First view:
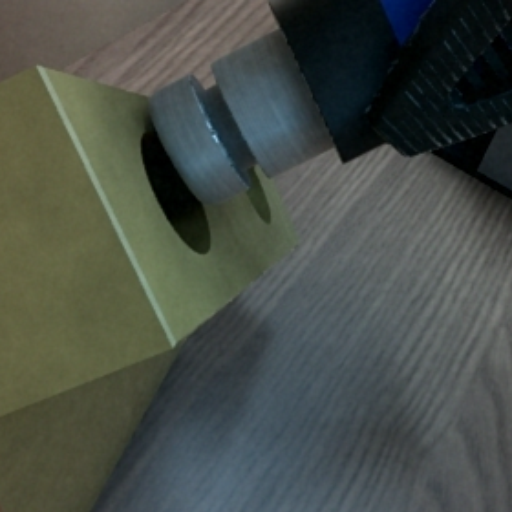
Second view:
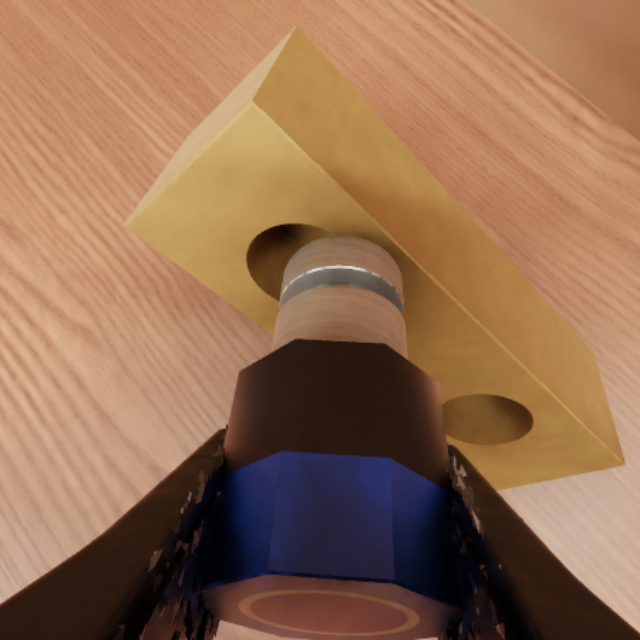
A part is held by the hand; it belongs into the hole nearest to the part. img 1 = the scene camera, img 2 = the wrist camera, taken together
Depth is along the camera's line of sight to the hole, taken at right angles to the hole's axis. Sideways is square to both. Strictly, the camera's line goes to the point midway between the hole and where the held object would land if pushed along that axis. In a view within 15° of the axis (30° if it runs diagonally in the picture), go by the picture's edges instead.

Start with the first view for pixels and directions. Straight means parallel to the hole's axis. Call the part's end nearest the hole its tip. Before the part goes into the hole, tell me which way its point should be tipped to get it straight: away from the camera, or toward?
Away

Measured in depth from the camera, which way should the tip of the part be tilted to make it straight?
Away from the camera

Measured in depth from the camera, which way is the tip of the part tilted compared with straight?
Toward the camera

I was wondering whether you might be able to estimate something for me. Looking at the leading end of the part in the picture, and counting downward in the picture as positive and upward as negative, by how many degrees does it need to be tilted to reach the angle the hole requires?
-3°

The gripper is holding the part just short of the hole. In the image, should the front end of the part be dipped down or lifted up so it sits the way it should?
up

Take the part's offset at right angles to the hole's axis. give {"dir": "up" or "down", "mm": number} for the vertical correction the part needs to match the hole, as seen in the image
{"dir": "down", "mm": 7}

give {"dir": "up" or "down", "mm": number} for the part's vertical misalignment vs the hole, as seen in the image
{"dir": "up", "mm": 7}

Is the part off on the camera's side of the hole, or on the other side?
the other side
